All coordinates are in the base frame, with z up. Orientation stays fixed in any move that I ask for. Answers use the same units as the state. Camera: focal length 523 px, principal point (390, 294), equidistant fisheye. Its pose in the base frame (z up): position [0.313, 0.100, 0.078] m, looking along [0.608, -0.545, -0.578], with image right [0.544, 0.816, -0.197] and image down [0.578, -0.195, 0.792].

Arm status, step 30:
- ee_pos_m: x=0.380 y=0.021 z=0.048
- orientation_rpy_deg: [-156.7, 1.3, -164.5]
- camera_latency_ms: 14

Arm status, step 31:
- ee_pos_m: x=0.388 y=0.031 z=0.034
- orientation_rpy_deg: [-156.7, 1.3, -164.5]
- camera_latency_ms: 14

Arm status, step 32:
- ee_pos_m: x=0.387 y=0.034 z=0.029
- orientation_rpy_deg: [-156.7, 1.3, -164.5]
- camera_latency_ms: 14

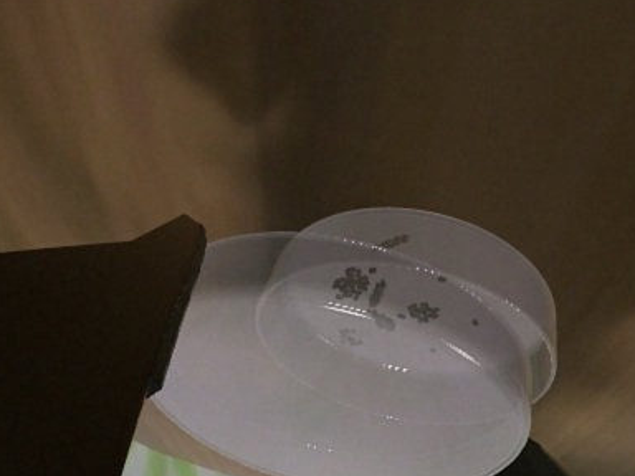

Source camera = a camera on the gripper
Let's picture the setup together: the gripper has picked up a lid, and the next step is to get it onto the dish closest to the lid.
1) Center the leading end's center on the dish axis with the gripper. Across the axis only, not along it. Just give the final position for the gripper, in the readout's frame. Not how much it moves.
x=0.414 y=0.032 z=0.029
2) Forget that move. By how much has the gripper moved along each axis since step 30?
x=0.007 y=0.013 z=-0.019
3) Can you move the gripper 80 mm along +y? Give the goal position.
x=0.387 y=0.114 z=0.029
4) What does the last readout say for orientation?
[-156.7, 1.3, -164.5]
